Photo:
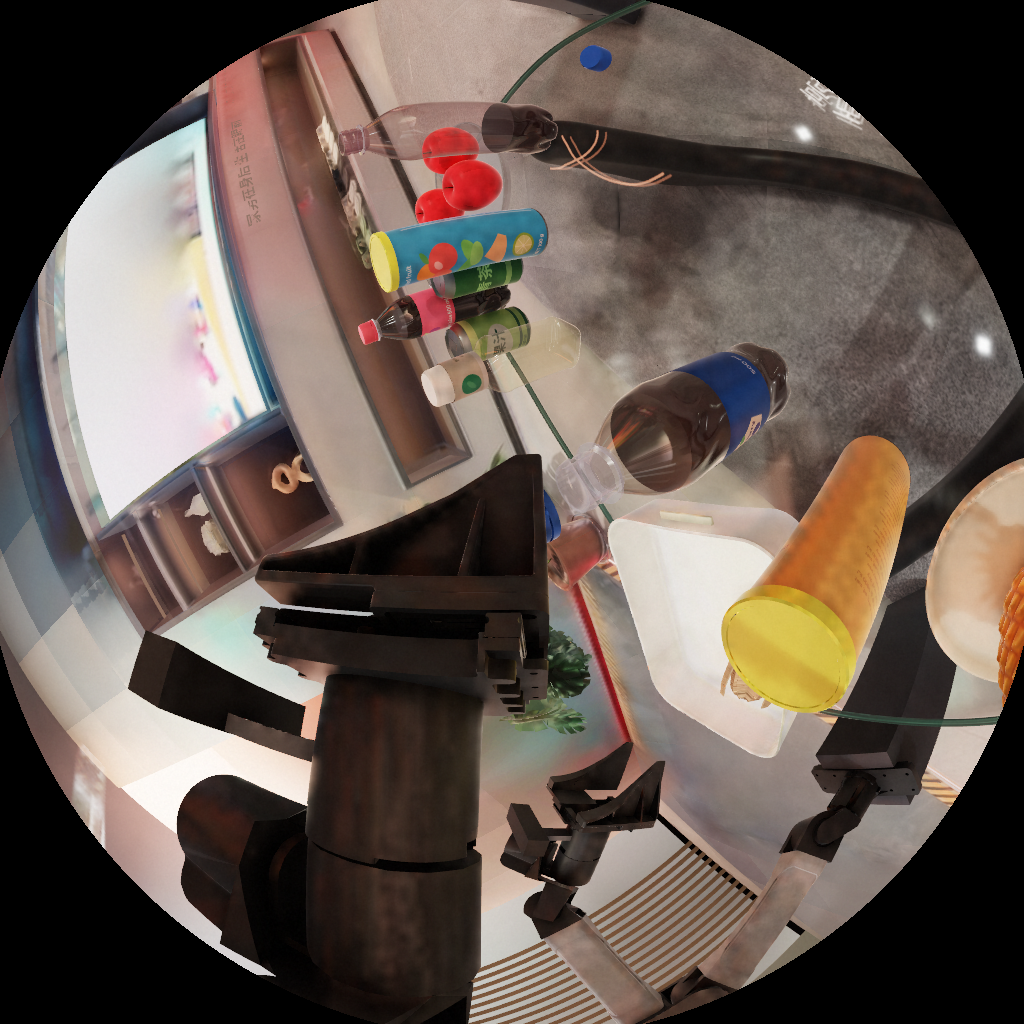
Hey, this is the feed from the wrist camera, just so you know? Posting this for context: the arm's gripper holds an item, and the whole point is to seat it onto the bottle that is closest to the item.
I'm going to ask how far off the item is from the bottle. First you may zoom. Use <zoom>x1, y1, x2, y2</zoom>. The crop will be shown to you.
<zoom>500, 430, 640, 570</zoom>
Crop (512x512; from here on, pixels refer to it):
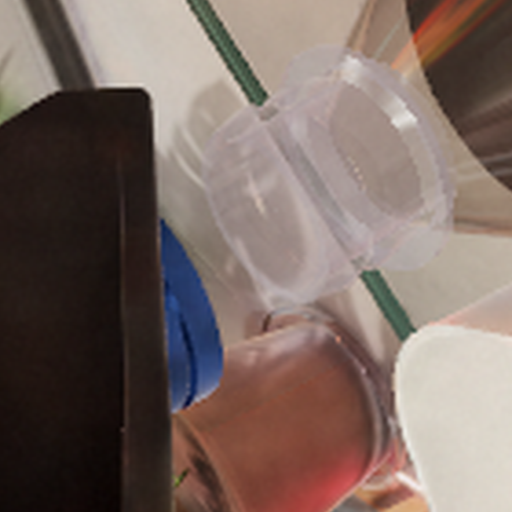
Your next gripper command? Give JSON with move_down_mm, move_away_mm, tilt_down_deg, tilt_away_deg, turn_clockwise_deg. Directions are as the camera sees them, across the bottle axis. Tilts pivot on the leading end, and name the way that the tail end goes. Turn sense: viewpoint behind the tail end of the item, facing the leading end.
{"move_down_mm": 0.1, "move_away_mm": 0.2, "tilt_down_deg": 1, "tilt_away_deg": 0, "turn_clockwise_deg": 0}
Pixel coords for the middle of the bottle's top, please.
(262, 217)
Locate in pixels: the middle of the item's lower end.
(145, 285)
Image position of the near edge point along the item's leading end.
(190, 259)
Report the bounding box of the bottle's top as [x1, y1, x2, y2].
[200, 128, 328, 304]
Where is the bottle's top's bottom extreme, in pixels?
(311, 303)
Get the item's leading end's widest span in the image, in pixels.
250
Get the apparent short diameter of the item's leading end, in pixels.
95
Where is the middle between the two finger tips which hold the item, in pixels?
(103, 193)
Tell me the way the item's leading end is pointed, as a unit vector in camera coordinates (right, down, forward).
[0.83, -0.46, 0.31]
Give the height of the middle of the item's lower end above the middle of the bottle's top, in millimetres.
19
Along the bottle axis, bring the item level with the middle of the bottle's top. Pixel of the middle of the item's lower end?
(262, 217)
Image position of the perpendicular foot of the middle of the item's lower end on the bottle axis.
(144, 286)
